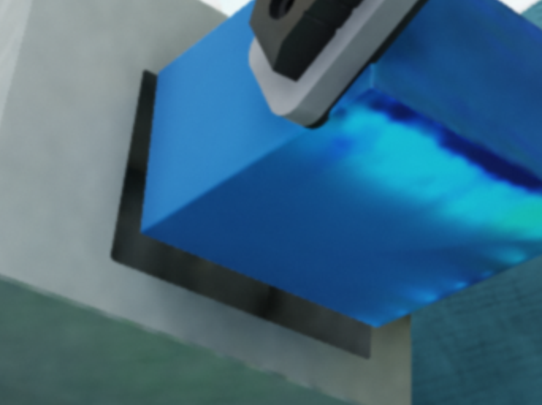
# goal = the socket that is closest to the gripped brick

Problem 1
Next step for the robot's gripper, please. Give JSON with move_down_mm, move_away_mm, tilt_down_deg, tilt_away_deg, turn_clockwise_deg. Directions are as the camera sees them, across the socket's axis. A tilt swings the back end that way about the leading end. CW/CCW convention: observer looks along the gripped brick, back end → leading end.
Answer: {"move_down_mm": 2.0, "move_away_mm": -1.8, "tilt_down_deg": 3, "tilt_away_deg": -3, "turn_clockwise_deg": 0}
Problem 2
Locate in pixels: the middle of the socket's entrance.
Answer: (259, 217)
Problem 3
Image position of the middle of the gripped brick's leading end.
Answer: (269, 202)
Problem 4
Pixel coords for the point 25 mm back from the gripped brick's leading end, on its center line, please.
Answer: (350, 156)
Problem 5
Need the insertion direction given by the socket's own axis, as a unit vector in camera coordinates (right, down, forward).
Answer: [-0.66, 0.40, 0.64]
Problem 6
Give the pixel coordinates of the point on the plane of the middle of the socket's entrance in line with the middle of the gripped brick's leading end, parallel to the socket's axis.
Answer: (261, 206)
